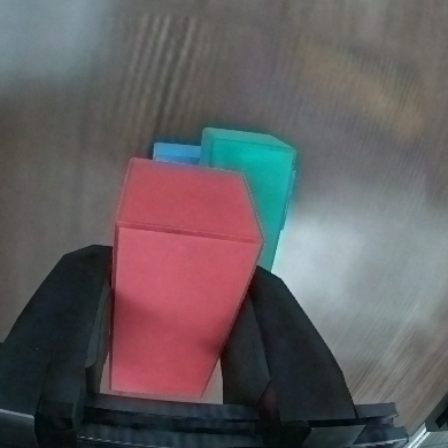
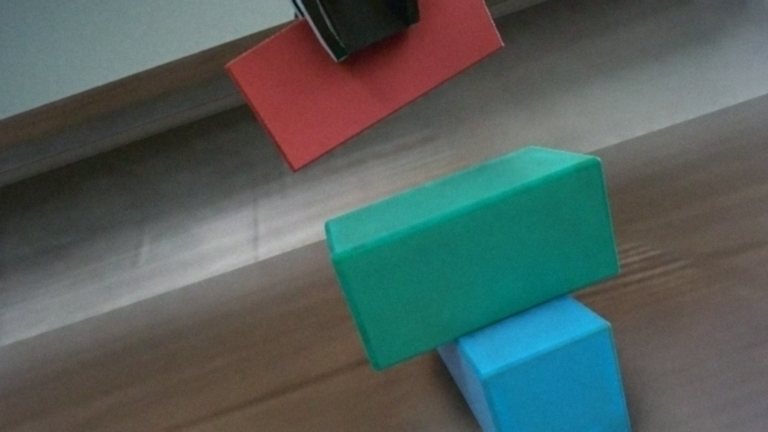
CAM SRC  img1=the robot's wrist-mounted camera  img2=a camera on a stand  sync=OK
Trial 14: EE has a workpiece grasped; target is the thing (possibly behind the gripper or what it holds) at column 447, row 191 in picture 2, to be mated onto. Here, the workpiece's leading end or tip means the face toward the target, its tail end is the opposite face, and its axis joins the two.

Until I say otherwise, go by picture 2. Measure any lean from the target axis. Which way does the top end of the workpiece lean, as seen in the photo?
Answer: Left
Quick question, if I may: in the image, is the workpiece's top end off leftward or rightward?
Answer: It is off 12° leftward.
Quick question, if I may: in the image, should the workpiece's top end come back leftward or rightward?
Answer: It should come back 12° rightward.
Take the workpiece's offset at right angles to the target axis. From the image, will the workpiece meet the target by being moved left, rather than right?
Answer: No
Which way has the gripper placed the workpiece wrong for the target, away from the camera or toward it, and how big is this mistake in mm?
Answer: Away from the camera, 24.8 mm.
